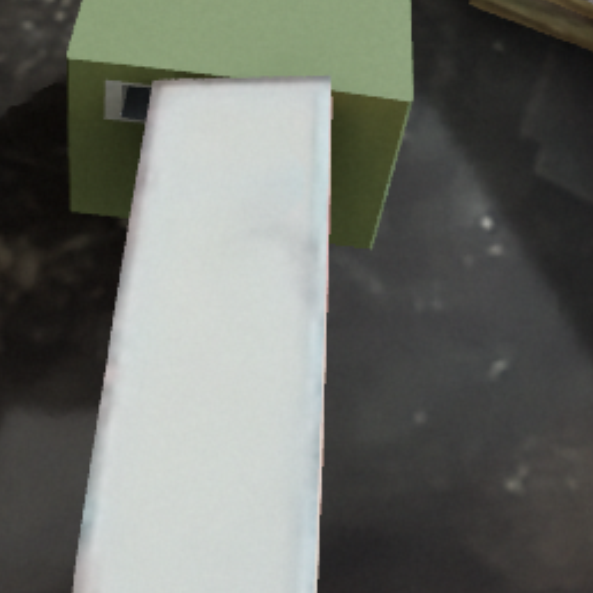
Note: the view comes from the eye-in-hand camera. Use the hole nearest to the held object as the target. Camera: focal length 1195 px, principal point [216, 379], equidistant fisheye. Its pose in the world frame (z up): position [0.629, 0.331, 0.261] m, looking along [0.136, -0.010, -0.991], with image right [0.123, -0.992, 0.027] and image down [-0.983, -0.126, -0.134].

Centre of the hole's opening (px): [210, 111]
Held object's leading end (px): [242, 91]
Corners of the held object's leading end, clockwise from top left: [153, 79], [330, 75], [331, 103], [158, 107]
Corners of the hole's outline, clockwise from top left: [121, 84], [302, 107], [296, 139], [121, 117]
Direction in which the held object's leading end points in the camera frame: [0.08, -0.82, 0.56]

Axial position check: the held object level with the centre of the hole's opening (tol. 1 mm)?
Yes
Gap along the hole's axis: 0.6 mm
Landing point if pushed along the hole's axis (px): [243, 88]
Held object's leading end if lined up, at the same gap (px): [210, 114]

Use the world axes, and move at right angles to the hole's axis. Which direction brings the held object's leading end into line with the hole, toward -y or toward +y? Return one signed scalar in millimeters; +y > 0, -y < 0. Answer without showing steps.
4.7

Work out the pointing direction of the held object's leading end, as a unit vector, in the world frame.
[0.90, 0.02, -0.44]

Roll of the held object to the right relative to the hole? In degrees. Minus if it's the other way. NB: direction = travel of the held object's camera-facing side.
-11

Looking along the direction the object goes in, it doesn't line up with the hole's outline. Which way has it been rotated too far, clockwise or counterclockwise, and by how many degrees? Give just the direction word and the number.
counterclockwise 11

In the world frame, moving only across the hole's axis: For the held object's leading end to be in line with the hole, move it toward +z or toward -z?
-z

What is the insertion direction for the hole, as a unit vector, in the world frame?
[0.89, 0.00, -0.45]

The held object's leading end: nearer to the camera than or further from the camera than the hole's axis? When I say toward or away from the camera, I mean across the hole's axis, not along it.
Nearer

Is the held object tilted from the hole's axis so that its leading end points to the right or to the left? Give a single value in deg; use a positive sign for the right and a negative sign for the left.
-1

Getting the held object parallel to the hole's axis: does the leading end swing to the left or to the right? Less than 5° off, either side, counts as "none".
none
